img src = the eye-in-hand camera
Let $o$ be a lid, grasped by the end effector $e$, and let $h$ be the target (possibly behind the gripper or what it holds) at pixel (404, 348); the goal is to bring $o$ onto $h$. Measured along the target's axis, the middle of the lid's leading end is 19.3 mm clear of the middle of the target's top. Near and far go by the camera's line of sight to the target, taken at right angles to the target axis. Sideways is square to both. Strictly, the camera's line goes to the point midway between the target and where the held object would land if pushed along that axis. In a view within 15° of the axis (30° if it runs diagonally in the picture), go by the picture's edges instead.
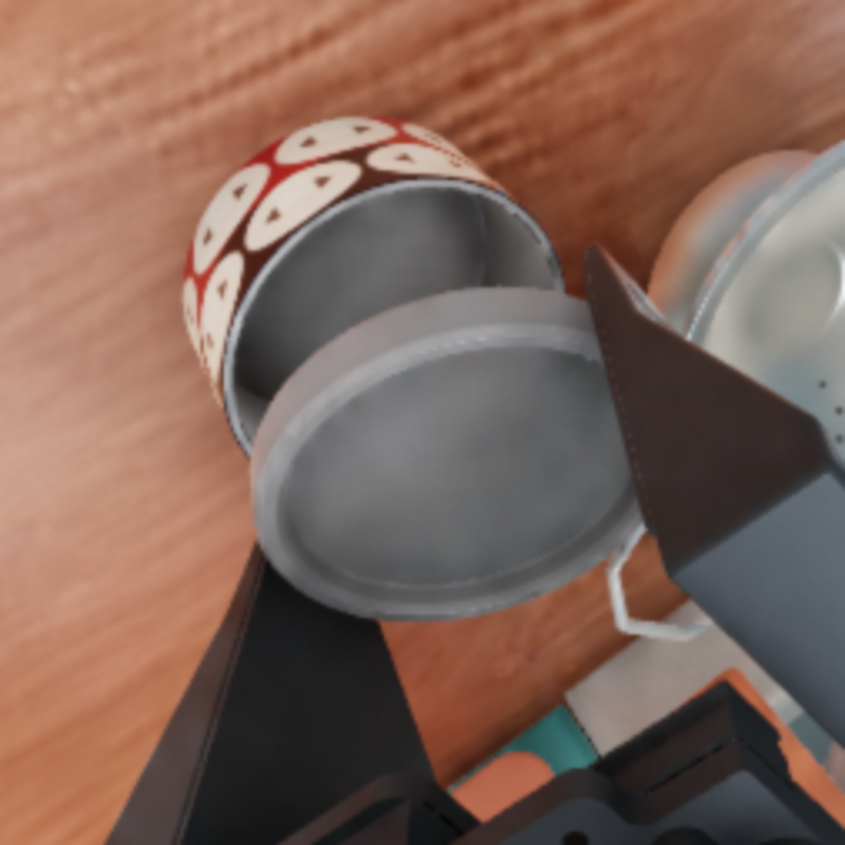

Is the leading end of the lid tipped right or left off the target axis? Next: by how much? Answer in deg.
Right, 17 deg

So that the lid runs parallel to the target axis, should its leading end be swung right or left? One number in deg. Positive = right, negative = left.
-17

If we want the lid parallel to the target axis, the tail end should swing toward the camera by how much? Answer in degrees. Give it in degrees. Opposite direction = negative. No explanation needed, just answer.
7

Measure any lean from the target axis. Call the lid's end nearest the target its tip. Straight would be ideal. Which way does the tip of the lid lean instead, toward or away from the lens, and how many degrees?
Toward the lens, 7°

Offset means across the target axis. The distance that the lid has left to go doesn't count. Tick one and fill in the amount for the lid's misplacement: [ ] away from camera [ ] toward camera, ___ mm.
Away from camera, 7.3 mm

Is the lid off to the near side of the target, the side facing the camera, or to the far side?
far

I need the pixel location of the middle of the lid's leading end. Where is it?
(462, 443)

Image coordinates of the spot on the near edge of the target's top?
(309, 217)

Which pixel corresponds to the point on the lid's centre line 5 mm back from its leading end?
(468, 467)

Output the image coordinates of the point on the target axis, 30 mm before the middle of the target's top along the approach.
(477, 446)

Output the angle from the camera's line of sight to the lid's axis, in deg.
51 deg

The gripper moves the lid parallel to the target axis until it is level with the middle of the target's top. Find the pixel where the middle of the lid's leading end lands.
(417, 381)

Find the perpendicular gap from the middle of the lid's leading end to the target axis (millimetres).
7.5 mm
